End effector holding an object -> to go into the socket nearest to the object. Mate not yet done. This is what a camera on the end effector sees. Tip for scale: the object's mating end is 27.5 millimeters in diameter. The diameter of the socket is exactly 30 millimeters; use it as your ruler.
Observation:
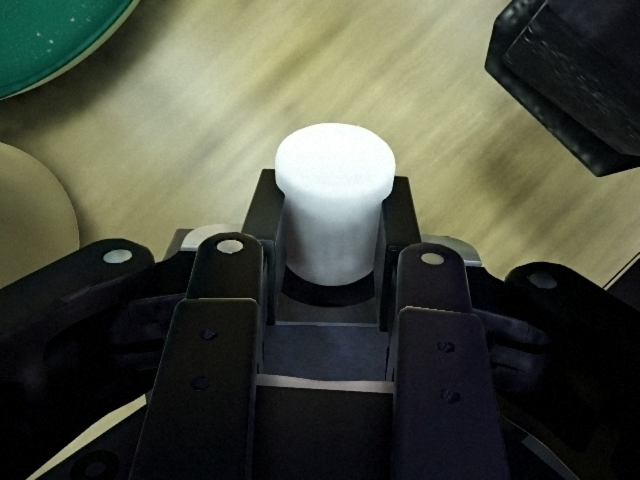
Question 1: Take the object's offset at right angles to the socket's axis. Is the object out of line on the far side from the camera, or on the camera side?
On the far side from the camera, 4.6 mm.

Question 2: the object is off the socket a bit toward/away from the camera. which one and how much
away, 4.6 mm

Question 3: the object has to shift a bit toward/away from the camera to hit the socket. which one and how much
toward, 4.6 mm

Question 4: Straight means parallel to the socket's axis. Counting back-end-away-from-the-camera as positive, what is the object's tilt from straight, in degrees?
-16 degrees
